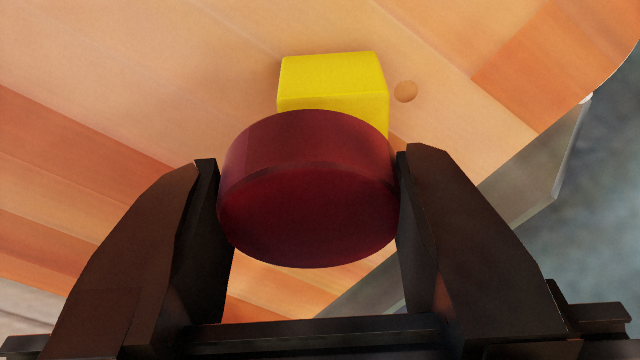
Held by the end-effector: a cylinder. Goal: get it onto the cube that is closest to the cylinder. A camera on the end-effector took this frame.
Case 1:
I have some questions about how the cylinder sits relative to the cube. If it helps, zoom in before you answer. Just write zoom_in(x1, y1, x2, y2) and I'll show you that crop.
zoom_in(150, 20, 430, 300)
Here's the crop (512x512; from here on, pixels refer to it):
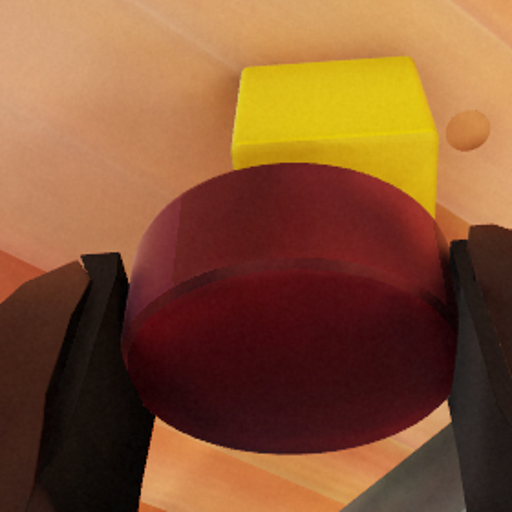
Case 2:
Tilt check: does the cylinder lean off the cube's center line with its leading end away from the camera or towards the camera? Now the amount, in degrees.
Towards, 12°
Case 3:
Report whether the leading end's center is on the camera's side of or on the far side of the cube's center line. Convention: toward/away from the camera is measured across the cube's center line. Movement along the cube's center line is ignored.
Camera's side
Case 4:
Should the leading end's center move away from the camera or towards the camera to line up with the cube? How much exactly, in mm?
Away, 2.1 mm
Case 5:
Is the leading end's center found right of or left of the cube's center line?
Left
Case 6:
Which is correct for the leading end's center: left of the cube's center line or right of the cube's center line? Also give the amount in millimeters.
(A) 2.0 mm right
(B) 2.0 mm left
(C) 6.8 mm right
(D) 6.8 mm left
D
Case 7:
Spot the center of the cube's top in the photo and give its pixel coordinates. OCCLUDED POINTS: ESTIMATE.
(339, 225)
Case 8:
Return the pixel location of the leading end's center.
(293, 275)
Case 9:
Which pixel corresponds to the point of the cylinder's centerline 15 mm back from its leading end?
(295, 368)
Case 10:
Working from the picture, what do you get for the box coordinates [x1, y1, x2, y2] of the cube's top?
[230, 132, 440, 303]
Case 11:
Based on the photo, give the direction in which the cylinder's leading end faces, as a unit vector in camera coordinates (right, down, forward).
[-0.03, -0.77, 0.63]
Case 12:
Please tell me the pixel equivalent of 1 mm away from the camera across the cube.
5.5
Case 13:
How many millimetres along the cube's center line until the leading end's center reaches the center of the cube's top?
14.9 mm
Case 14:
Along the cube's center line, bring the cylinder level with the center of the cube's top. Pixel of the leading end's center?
(293, 215)
